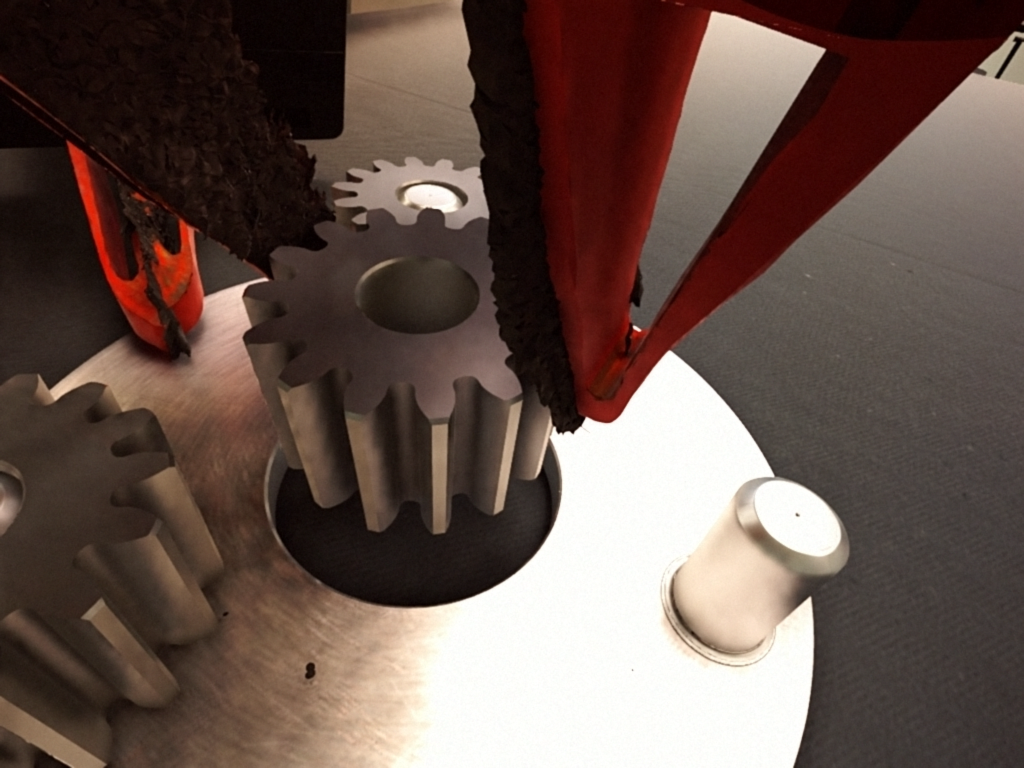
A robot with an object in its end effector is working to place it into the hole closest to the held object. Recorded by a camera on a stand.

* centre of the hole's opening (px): [420, 465]
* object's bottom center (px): [422, 415]
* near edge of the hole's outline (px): [416, 605]
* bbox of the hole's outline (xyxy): [267, 371, 558, 603]
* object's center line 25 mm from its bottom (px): [418, 293]
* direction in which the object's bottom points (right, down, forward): [-0.10, 0.67, 0.74]
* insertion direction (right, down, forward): [-0.13, 0.72, 0.68]
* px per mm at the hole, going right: 5.7
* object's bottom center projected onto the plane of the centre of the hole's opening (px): [420, 464]
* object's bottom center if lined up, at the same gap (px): [422, 416]
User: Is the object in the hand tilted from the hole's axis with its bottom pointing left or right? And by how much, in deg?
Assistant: right, 2°
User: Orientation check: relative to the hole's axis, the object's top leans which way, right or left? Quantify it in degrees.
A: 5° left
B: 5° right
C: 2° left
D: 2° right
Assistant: C
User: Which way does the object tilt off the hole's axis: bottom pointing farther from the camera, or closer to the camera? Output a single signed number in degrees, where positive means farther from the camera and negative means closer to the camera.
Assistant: 4
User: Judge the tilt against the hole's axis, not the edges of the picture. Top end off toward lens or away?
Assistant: toward
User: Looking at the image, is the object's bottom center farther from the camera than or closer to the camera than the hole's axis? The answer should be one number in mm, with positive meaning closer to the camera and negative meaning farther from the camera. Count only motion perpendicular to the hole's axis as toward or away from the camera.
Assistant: -0.3
